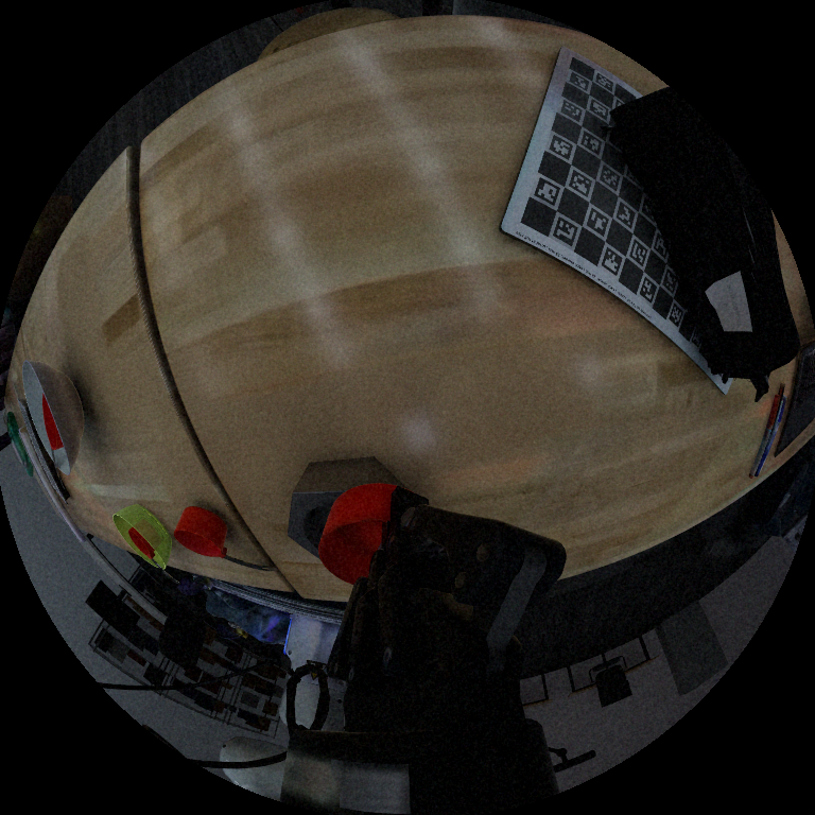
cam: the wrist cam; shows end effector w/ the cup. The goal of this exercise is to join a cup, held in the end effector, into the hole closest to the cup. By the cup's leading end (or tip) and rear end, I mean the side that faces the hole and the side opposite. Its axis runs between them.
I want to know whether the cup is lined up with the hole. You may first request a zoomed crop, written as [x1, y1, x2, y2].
[260, 310, 560, 610]
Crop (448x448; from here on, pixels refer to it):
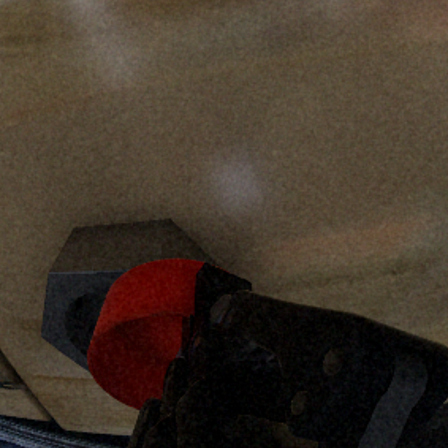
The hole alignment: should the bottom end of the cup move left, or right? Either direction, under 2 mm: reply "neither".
Left
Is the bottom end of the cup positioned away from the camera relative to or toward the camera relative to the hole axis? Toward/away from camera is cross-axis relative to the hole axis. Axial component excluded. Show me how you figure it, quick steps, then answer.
Leading end at (180, 314), hole at (130, 339)
Gap along the axis ≈ 4.2 mm
Pushed straight in, it lands at (182, 307)
Its miss has a component of 43.0 px toward the camera
Scale that way ≈ 1.27 px/mm
Offset = 43.0 / 1.27 = 33.9 mm
=> Toward
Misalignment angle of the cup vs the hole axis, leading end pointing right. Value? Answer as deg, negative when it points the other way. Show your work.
Leading end at (180, 314)
20 mm back along its center line: (178, 346)
If it were straight, that would be at (175, 347)
The difference has a component of 3.3 px right
At about 2.34 px/mm, that's 3.3 / 2.34 = 1.4 mm
Its rear end leans asin(1.4 / 20) = 4° that way, so its leading end points left
=> -4
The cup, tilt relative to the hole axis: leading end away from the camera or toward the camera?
Away
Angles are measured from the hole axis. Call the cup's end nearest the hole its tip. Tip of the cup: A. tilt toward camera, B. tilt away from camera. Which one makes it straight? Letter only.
A
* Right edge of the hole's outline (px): (198, 355)
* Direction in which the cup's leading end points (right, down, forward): [-0.02, -0.39, 0.92]
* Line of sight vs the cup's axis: 46°
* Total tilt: 5°
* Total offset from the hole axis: 40.1 mm
